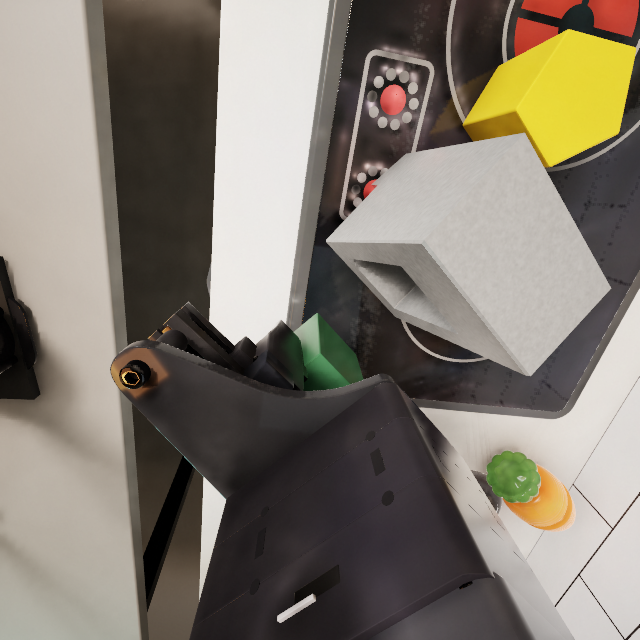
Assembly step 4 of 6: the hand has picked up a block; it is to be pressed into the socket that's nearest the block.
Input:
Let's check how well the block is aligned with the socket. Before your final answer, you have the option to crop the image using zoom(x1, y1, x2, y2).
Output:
zoom(270, 160, 540, 430)
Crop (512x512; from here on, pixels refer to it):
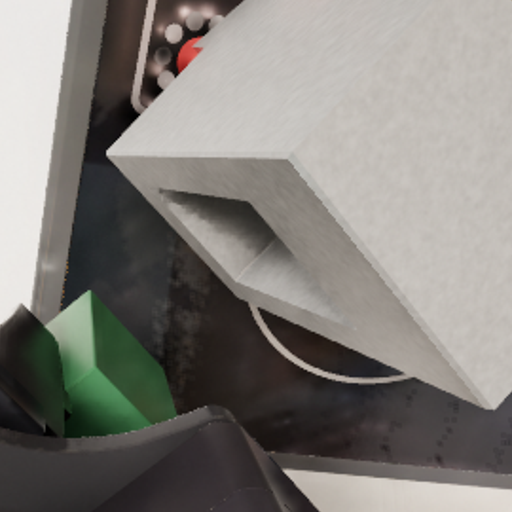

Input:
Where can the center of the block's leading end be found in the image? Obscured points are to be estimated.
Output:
(135, 367)

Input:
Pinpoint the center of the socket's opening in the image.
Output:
(240, 249)

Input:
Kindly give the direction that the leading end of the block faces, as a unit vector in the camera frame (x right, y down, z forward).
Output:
[0.76, -0.62, -0.20]

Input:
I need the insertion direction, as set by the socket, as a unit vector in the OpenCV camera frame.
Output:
[0.68, -0.73, 0.02]

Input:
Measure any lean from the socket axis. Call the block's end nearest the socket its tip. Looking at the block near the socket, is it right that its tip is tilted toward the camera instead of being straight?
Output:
Yes

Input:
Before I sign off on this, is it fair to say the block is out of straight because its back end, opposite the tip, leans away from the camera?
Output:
Yes

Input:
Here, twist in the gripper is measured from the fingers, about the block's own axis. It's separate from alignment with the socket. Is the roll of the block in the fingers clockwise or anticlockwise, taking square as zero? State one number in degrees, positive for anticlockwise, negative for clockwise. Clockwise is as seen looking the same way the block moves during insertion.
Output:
0

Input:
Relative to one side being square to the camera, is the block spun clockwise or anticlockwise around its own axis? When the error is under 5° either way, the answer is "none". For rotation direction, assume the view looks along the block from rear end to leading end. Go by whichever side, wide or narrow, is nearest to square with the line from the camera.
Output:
Clockwise

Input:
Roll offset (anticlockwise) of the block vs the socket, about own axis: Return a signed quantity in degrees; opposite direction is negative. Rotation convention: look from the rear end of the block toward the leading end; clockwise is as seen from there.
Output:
4

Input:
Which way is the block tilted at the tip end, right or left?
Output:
Right
